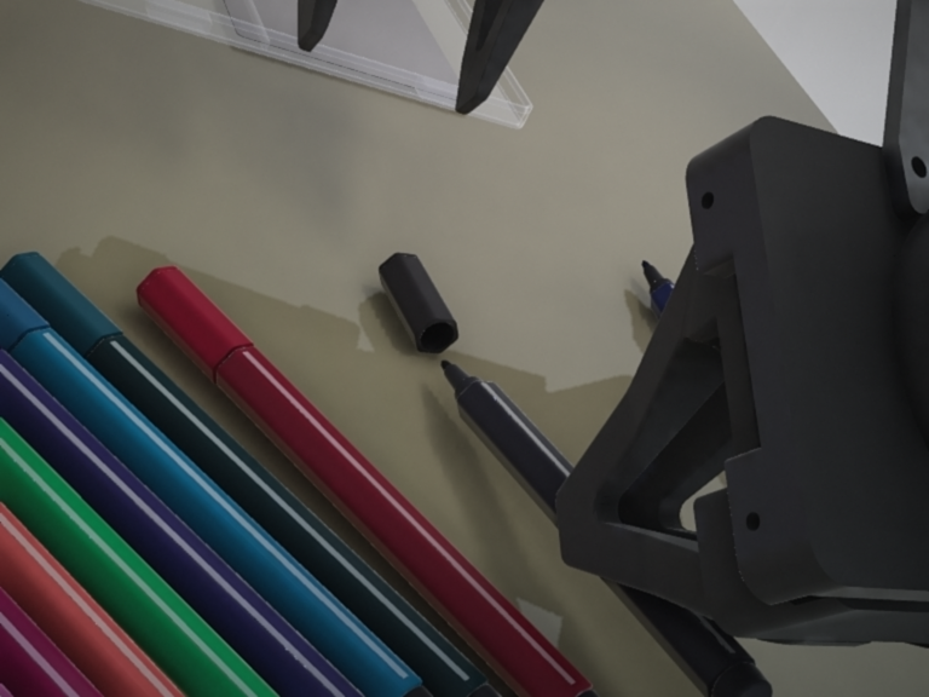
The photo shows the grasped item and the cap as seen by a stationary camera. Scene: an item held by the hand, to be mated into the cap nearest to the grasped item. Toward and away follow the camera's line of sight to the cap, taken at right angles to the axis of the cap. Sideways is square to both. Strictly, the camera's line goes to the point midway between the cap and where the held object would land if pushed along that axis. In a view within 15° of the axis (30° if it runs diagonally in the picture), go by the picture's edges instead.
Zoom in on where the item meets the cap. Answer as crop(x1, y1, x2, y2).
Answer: crop(370, 300, 560, 490)
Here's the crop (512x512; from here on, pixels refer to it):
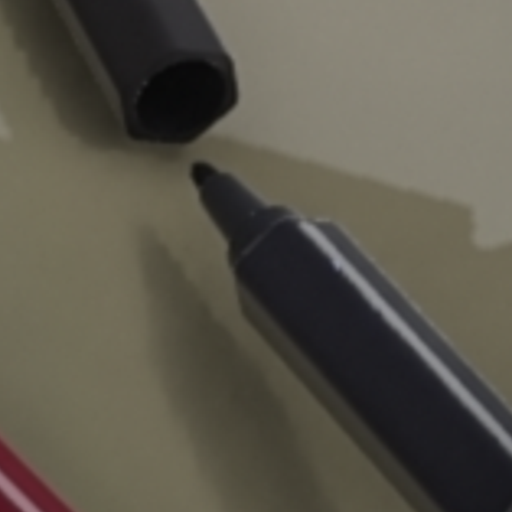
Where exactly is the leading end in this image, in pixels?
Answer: (193, 163)
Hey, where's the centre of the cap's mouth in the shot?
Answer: (181, 98)
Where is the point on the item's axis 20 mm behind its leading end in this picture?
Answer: (303, 285)
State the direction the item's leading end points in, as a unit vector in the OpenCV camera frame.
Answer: [-0.45, -0.48, 0.75]
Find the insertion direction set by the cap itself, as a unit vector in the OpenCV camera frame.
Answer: [-0.37, -0.63, 0.69]
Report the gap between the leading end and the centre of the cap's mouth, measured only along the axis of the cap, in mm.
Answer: 10 mm
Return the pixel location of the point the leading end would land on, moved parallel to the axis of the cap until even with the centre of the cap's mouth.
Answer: (153, 92)
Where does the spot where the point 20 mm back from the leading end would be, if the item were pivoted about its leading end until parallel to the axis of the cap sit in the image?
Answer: (282, 321)
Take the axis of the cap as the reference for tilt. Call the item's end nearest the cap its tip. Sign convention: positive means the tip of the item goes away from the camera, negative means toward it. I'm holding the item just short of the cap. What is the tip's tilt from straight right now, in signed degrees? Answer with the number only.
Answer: 6
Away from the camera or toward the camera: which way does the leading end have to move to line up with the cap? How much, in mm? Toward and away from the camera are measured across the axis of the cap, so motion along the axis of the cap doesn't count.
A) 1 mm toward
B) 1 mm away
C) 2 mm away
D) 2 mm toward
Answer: C
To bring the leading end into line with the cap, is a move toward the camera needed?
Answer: no
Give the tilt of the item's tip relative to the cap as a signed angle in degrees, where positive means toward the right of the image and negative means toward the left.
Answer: -8°
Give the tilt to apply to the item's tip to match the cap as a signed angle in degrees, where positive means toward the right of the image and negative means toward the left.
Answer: +8°
